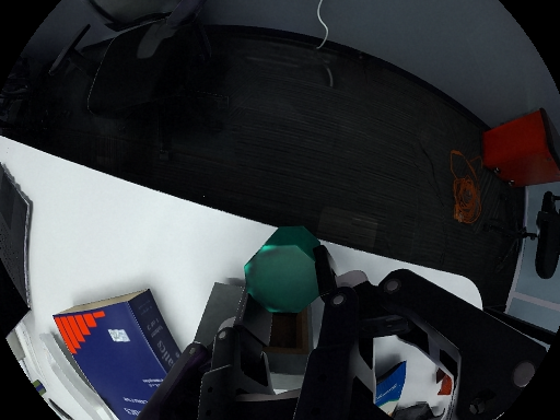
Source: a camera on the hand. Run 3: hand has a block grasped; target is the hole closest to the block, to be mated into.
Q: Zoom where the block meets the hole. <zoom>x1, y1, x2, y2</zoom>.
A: <zoom>200, 210, 370, 380</zoom>
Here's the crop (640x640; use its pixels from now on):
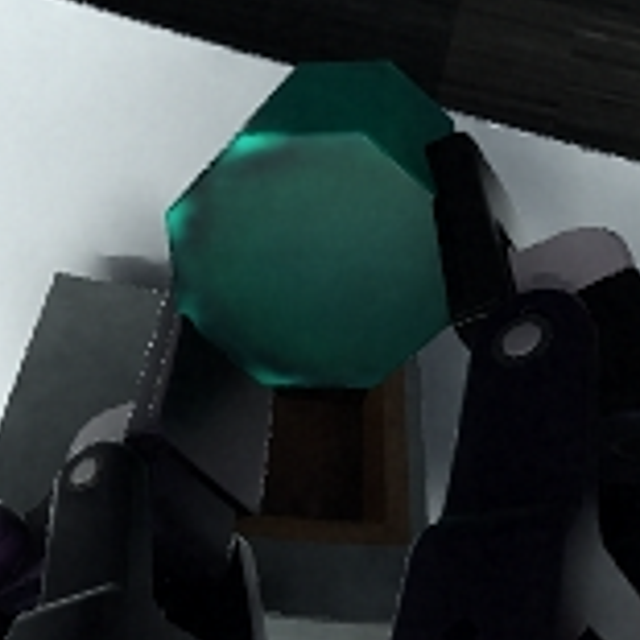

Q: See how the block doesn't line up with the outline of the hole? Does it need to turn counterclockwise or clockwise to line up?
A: counterclockwise

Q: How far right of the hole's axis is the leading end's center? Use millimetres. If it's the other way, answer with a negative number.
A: +3.7

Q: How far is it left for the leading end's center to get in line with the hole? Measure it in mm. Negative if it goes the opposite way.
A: +3.7

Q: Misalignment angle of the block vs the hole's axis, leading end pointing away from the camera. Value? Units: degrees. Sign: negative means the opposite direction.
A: -17.2

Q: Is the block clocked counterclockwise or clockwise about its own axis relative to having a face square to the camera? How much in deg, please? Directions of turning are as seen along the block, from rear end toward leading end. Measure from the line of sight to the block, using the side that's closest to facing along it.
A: Clockwise, 10.3°
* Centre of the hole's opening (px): (285, 423)
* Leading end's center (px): (337, 315)
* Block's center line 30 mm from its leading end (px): (325, 141)
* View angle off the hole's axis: 31.6°
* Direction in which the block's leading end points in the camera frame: [0.07, 0.99, 0.15]
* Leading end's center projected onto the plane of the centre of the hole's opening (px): (303, 431)
